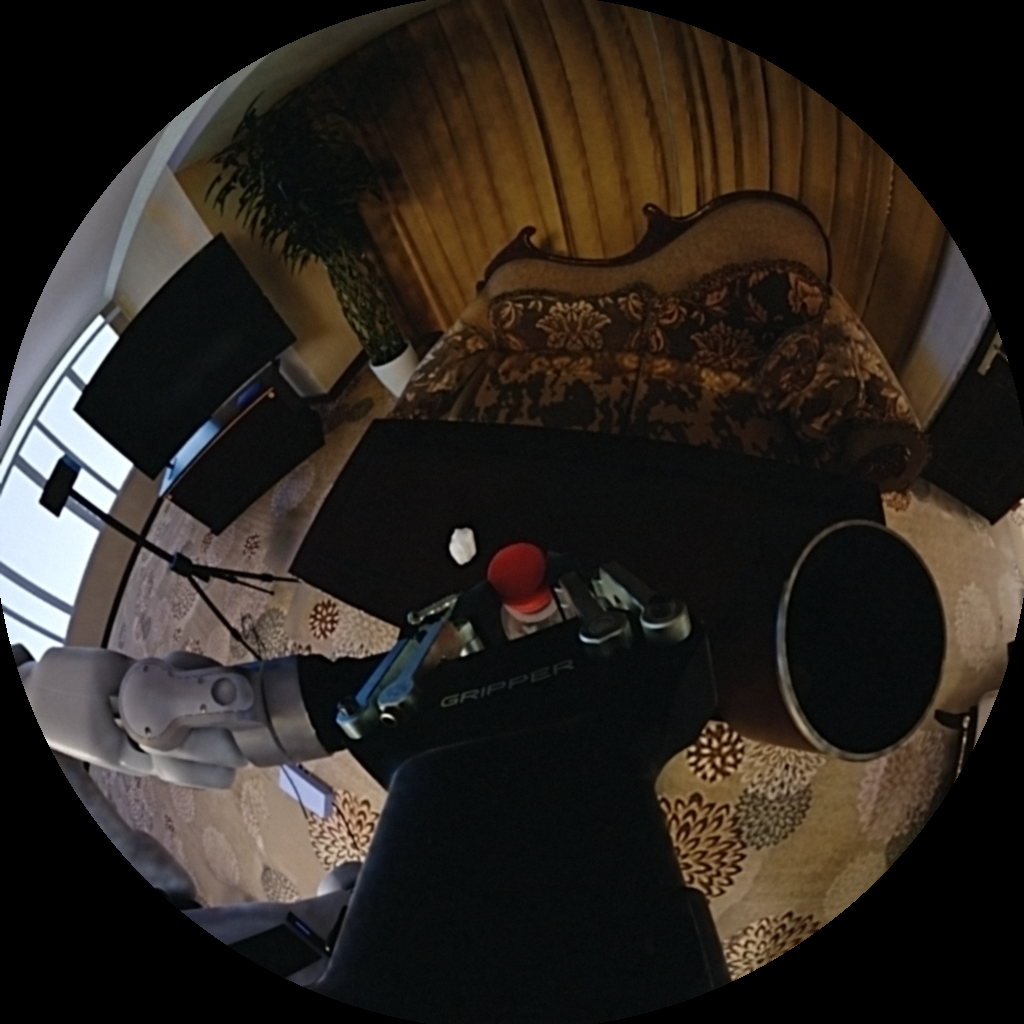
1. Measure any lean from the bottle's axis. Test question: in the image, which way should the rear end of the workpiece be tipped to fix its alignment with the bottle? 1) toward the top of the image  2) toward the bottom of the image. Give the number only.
2
